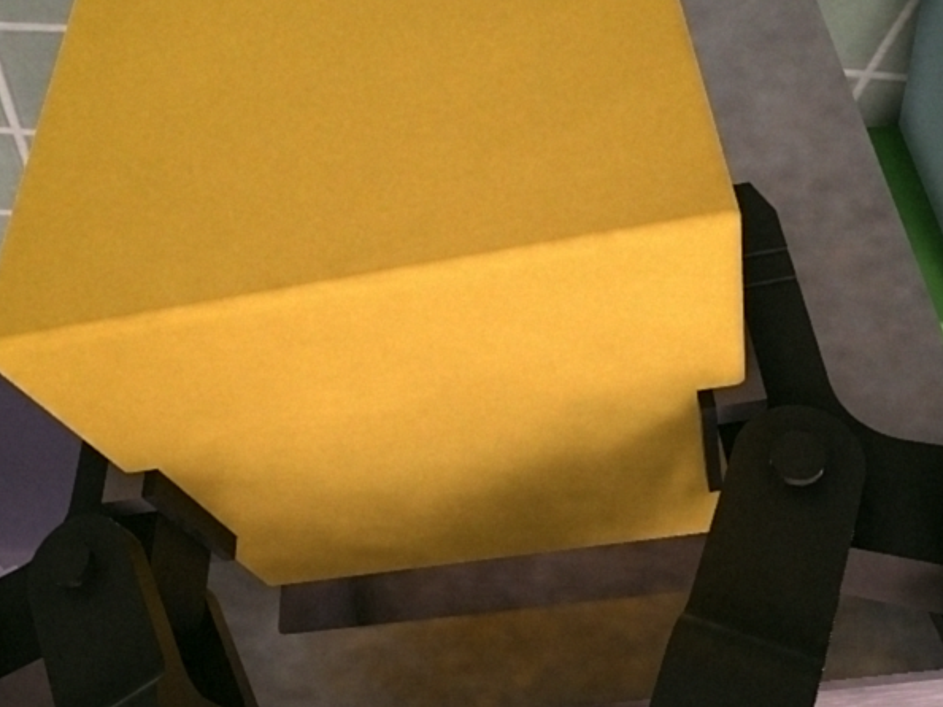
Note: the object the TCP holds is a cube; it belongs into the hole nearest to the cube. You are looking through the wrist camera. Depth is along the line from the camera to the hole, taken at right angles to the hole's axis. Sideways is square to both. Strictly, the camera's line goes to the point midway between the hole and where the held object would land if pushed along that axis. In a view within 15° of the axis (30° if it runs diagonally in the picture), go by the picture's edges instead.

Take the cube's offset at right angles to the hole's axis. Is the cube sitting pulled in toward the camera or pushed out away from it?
Pushed out away from the camera, 4.3 mm.

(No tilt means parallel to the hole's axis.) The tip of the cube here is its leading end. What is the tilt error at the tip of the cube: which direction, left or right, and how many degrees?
Left, 3.3°
